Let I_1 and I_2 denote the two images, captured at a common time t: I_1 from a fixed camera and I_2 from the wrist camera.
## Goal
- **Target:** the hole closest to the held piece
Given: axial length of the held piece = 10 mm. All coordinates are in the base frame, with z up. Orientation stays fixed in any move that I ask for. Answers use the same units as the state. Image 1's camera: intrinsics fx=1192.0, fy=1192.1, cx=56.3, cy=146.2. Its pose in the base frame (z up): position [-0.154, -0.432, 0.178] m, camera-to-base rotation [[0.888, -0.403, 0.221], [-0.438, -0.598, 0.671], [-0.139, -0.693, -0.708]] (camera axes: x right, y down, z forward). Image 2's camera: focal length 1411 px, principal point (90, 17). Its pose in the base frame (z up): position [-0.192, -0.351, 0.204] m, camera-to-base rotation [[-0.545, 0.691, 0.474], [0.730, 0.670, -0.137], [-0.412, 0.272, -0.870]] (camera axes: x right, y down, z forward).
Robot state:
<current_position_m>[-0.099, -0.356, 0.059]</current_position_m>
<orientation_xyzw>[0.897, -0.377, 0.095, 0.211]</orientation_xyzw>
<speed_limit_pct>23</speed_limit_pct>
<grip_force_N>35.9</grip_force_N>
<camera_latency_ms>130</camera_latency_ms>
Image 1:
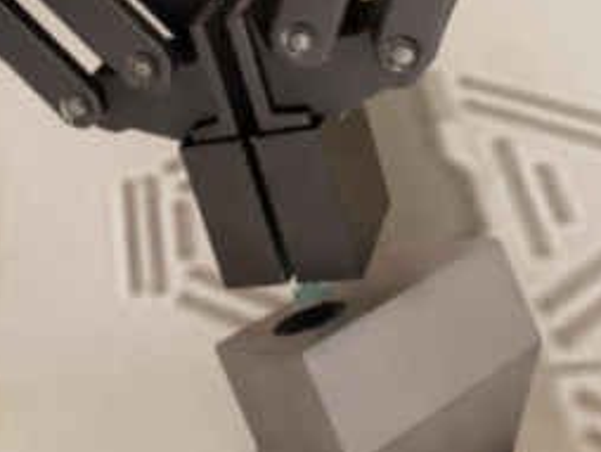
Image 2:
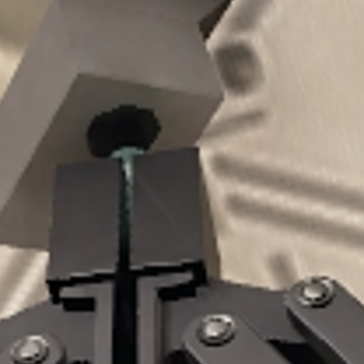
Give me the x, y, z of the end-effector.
[-0.099, -0.356, 0.059]

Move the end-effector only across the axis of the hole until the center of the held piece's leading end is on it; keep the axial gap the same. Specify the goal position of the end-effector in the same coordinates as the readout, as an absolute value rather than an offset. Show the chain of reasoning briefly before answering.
Now at [-0.099, -0.356, 0.059]
Move by [-0.002, -0.001, 0.001]
x: -0.099 - 0.002 = -0.101
y: -0.356 - 0.001 = -0.357
z: 0.059 + 0.001 = 0.060
=> [-0.101, -0.357, 0.060]
